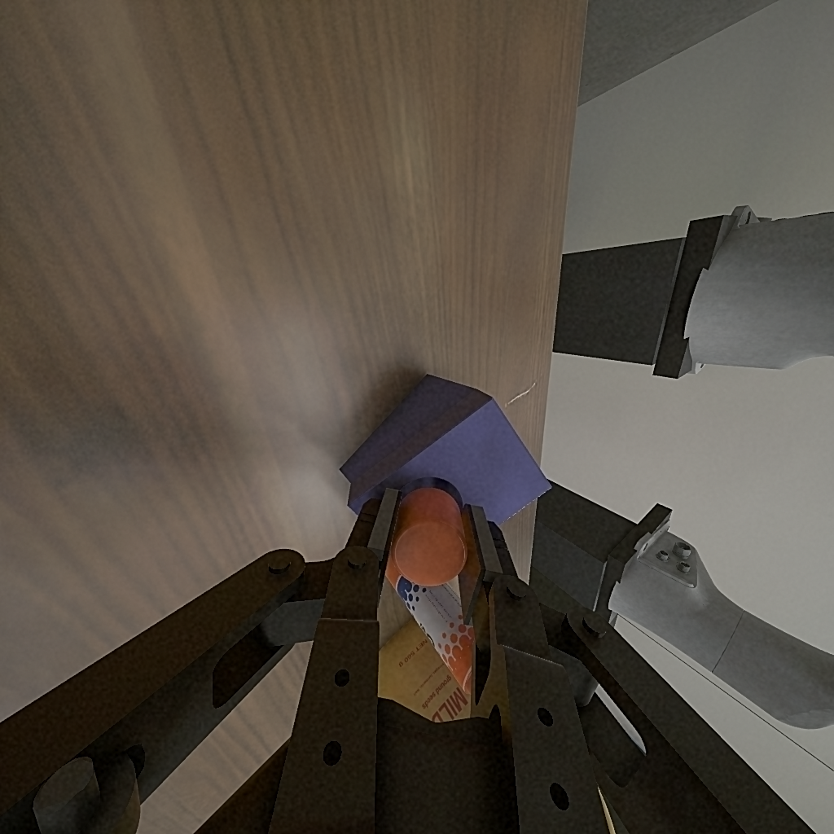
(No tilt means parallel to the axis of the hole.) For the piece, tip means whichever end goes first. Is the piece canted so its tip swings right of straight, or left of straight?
Right

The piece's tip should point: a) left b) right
a

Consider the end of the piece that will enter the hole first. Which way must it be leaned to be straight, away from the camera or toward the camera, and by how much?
Toward the camera, 6°
